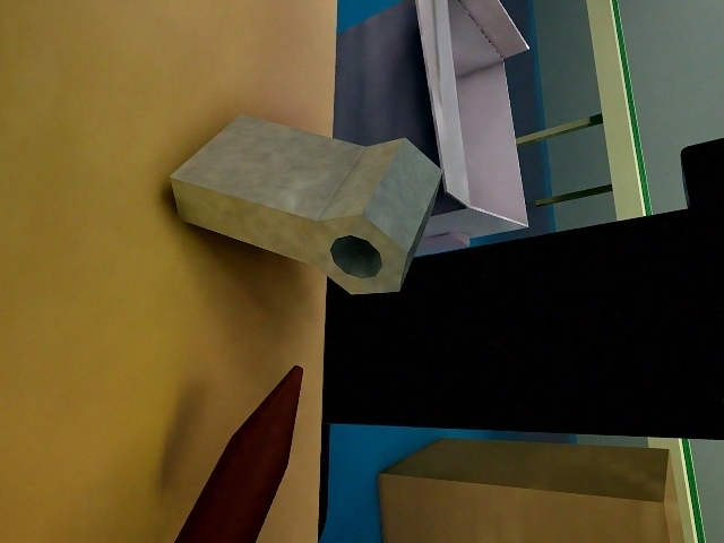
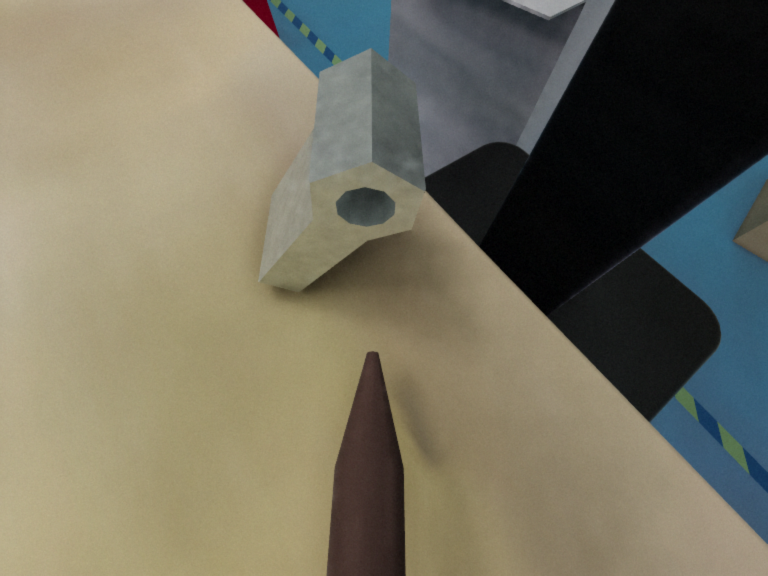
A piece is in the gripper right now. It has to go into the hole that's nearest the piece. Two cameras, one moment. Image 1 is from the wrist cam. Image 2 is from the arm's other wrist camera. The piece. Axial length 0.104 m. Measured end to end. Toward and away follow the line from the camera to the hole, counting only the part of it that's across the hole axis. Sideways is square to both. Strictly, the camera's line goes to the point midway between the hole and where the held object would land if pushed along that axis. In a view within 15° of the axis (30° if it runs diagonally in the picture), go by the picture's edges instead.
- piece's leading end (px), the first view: (298, 369)
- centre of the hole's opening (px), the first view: (356, 257)
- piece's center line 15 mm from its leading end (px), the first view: (262, 442)
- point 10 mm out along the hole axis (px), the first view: (339, 289)
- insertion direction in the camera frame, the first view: [0.33, -0.66, 0.67]
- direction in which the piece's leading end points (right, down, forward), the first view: [0.27, -0.62, 0.74]
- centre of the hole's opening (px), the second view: (365, 208)
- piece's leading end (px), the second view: (372, 353)
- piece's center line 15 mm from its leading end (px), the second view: (369, 452)
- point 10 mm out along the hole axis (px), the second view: (365, 250)
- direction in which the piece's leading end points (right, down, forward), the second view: [0.01, -0.86, 0.51]
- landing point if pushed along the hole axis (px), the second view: (371, 211)
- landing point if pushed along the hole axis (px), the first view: (354, 262)

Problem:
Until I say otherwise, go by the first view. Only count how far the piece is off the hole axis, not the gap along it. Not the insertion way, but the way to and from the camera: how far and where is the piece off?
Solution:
1.6 mm too far from the camera

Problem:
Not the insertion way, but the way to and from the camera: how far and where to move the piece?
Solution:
1.6 mm closer to the camera

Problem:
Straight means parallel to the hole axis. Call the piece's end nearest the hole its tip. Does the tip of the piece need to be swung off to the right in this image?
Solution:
Yes.

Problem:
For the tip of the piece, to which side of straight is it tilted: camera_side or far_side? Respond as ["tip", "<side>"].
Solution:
["tip", "far_side"]

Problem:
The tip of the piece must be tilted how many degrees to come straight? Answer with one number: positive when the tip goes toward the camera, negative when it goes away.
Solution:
+5°

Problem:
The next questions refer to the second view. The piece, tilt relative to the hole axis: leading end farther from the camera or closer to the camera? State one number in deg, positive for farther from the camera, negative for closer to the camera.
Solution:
5

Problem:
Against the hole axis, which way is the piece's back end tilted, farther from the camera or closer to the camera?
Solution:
closer

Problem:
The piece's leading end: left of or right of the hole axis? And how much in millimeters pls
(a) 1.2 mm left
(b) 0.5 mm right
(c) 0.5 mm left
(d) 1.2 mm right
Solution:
d

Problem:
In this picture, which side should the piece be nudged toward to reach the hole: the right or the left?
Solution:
It should be nudged toward the left.
